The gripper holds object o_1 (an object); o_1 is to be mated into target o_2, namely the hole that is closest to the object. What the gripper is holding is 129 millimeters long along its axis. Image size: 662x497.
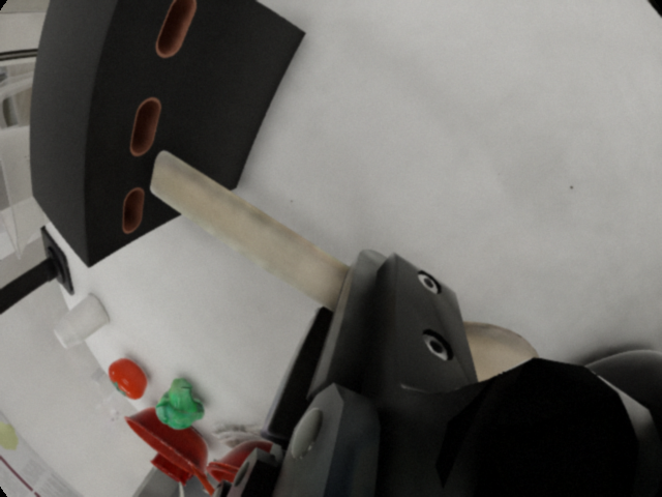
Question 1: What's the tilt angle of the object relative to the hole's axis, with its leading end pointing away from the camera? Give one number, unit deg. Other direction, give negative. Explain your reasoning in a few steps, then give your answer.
If it were straight, the object would be seen about 51° from end-on
It's seen about 55° from end-on
Its back end leans 55 - 51 = 4° further from the camera, so its leading end points nearer to the camera
=> -4

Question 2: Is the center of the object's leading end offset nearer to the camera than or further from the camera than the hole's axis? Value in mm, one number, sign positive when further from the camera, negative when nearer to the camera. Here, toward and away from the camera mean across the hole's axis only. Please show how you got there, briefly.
Leading end at (156, 171), hole at (145, 127)
Gap along the axis ≈ 8.2 mm
Pushed straight in, it lands at (139, 158)
Its miss has a component of 12.4 px further from the camera
Scale that way ≈ 2.34 px/mm
Offset = 12.4 / 2.34 = 5.3 mm
=> 5.3

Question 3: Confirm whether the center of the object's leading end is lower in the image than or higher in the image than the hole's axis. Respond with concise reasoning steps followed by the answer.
Leading end at (156, 171), hole at (145, 127)
Gap along the axis ≈ 8.2 mm
Pushed straight in, it lands at (139, 158)
Its miss has a component of 29.0 px toward the bottom of the picture
Scale that way ≈ 3.71 px/mm
Offset = 29.0 / 3.71 = 7.8 mm
=> lower
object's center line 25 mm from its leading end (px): (226, 218)
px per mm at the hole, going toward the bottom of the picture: 3.8
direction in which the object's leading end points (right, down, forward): [-0.85, -0.53, -0.05]
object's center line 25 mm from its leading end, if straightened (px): (224, 218)
